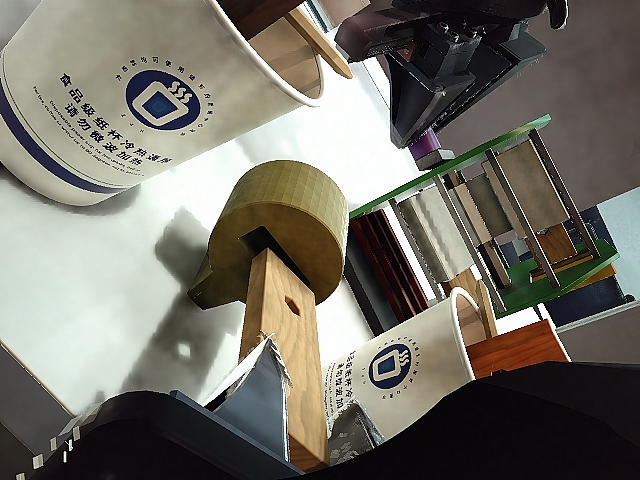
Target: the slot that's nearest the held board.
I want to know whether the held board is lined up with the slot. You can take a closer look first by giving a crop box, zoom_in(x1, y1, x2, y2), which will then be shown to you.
zoom_in(140, 160, 420, 440)
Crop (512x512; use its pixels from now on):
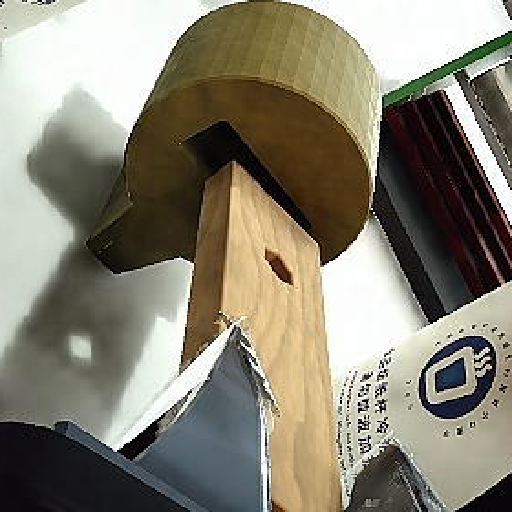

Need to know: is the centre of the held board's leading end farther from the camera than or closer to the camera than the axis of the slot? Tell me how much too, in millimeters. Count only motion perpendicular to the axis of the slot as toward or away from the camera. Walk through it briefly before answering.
Leading end at (262, 214), slot at (246, 187)
Gap along the axis ≈ 1.5 mm
Pushed straight in, it lands at (264, 209)
Its miss has a component of 17.7 px farther from the camera
Scale that way ≈ 3.99 px/mm
Offset = 17.7 / 3.99 = 4.4 mm
Answer: farther, 4.4 mm

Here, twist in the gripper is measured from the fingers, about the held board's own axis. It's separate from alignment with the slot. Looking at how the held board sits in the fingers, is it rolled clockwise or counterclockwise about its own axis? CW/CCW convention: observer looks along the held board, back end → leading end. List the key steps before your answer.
Across its leading end, its midline runs from (247, 226) to (278, 202)
Square in the fingers, that would run from (249, 227) to (276, 200)
So it's rolled about 7° clockwise
Answer: clockwise

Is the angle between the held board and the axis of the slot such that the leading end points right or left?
left

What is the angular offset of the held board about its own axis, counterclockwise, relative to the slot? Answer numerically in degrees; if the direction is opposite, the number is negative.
6

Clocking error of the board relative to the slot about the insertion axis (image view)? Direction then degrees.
CCW 6 deg

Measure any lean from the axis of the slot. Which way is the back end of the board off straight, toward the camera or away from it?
Toward the camera, by 12°.

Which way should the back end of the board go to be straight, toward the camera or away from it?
Away from the camera, by 12°.
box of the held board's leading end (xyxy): [203, 157, 320, 268]
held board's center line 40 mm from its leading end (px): (261, 332)
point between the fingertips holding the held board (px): (280, 422)
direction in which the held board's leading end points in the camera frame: [-0.06, -0.41, 0.91]
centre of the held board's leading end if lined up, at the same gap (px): (245, 191)
